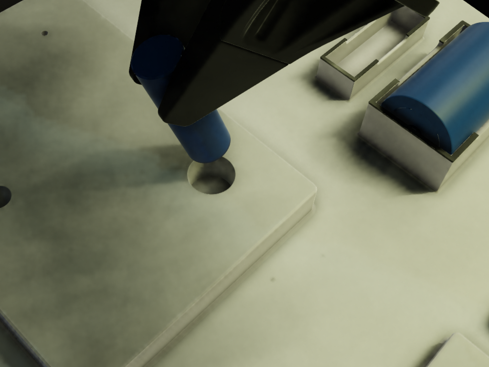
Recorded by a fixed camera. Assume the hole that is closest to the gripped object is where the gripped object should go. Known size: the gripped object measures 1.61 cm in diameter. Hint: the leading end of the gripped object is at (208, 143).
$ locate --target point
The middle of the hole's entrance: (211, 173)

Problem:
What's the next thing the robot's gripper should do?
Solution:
Swing the gripped object's upper end 18 degrees to the right and 5 degrees further from the camera, pivoting on its leading end. Shift the gripped object 1.1 mm to the right and 6.1 mm nearer to the camera. Then push it straight in.
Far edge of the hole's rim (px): (211, 154)
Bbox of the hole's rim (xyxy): [187, 154, 234, 193]
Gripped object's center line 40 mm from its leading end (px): (168, 74)
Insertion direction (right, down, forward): [-0.06, 0.57, 0.82]
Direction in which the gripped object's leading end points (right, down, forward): [0.24, 0.48, 0.84]
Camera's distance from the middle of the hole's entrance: 23.1 cm
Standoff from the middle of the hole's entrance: 9.6 mm
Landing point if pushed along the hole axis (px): (208, 159)
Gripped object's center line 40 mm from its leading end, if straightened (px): (209, 63)
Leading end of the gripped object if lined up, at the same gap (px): (211, 158)
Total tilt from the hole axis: 18 degrees
